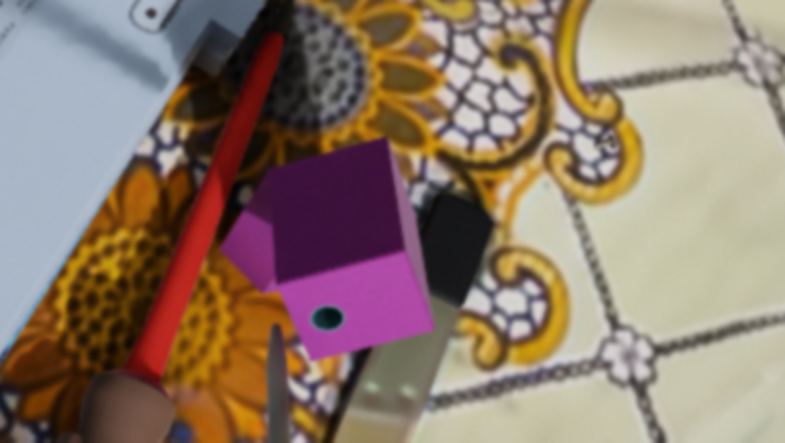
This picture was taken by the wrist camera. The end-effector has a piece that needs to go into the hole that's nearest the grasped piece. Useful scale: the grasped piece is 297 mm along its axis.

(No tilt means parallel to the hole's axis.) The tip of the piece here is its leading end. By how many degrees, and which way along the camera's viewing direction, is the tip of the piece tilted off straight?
10° away from the camera

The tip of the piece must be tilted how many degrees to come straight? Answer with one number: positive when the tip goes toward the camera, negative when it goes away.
+10°

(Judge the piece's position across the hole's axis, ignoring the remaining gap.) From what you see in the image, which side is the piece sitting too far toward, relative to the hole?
The left

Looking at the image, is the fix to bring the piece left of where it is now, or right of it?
The fix is to bring it right.
